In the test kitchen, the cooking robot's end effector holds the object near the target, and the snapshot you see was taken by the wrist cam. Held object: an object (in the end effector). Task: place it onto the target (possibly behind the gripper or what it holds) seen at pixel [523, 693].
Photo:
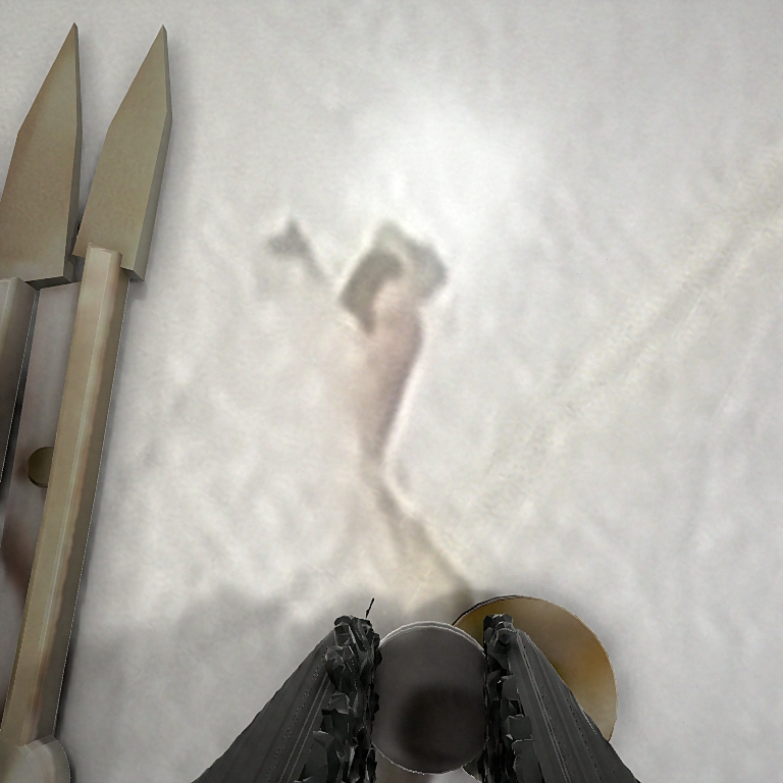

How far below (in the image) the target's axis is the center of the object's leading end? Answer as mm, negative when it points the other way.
-0.5

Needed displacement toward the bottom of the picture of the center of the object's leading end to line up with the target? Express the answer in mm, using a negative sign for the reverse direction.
0.5

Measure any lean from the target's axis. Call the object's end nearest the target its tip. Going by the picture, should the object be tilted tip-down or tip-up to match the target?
tip-down

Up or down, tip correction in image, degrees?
Down 7°

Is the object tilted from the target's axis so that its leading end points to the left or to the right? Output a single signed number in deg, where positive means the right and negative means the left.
0

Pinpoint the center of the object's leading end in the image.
[429, 691]

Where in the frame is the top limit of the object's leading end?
[428, 620]

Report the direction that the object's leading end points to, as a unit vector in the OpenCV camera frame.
[0.06, 0.11, 0.99]

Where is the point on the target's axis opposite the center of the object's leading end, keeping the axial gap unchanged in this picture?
[525, 696]

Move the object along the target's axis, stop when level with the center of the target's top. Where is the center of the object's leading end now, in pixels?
[429, 688]

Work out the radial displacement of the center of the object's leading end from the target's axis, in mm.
11.7 mm

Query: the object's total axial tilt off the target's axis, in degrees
7 deg
